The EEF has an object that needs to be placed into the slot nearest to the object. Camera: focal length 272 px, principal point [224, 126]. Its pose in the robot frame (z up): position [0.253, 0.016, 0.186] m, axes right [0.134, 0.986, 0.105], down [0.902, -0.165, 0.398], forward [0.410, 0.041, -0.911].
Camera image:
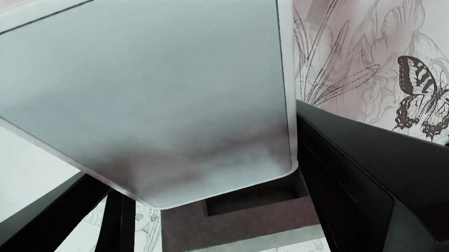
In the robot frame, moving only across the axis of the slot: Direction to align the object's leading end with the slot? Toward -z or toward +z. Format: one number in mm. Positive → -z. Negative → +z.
+6
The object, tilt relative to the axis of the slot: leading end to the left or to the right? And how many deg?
10° right
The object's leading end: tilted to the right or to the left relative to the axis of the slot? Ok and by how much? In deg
10° right
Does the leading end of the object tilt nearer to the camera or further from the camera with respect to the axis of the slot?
further
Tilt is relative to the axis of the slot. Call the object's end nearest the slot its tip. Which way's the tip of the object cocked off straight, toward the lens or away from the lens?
Away
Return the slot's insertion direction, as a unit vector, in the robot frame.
[0.87, 0.00, -0.49]
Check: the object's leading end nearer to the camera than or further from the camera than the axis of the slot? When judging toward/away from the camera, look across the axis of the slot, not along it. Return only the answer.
nearer
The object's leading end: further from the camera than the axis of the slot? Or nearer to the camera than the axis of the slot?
nearer
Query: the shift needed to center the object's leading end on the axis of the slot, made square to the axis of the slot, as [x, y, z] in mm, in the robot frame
[-3.6, 19.4, -6.4]
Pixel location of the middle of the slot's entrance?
[255, 187]
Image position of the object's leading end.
[221, 171]
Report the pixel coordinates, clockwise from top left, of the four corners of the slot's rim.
[199, 181], [302, 161], [315, 194], [204, 217]
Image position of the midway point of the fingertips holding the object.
[204, 138]
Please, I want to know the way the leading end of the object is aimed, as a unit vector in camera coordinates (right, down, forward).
[0.24, 0.50, 0.83]
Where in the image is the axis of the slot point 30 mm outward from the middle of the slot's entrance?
[257, 164]
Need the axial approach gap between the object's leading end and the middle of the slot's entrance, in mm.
44
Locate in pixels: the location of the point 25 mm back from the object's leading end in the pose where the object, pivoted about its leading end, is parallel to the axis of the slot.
[216, 142]
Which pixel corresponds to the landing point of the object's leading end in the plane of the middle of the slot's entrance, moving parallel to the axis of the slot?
[226, 204]
